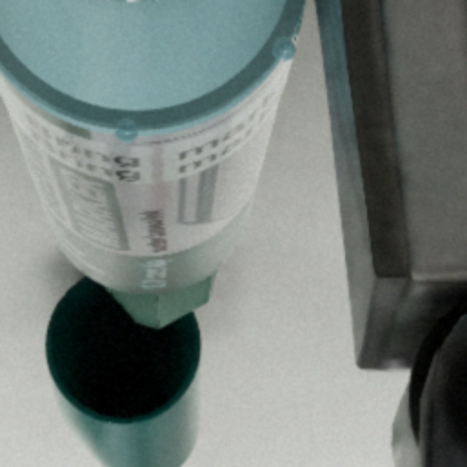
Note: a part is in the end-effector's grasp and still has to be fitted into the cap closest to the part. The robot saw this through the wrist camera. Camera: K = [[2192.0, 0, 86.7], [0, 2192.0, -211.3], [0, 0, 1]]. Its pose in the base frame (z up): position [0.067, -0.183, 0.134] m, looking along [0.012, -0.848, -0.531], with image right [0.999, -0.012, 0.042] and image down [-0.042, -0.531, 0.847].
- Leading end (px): x=150, y=254
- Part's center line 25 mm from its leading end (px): x=148, y=203
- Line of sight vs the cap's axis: 18°
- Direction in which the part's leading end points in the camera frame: [0.04, 0.39, 0.92]
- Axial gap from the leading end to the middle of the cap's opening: 20.3 mm
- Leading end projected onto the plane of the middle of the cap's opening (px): x=153, y=315
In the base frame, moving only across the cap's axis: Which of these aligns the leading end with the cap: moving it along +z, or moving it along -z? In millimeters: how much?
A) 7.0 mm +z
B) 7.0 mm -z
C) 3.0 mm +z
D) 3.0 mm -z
C
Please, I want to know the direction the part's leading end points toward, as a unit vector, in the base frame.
[0.03, -0.99, -0.15]
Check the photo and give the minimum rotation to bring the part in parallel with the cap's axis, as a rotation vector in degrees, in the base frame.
[-9, 0, 0]
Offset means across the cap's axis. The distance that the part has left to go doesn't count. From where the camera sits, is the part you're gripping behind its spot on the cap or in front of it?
Behind
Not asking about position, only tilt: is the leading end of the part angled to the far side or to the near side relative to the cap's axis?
Far side
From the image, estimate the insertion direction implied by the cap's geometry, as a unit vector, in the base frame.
[0.03, -1.00, 0.00]
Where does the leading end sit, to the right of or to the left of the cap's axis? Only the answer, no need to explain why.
Right
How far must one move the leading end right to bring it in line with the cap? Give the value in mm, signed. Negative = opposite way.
-3.6
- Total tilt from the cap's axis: 9°
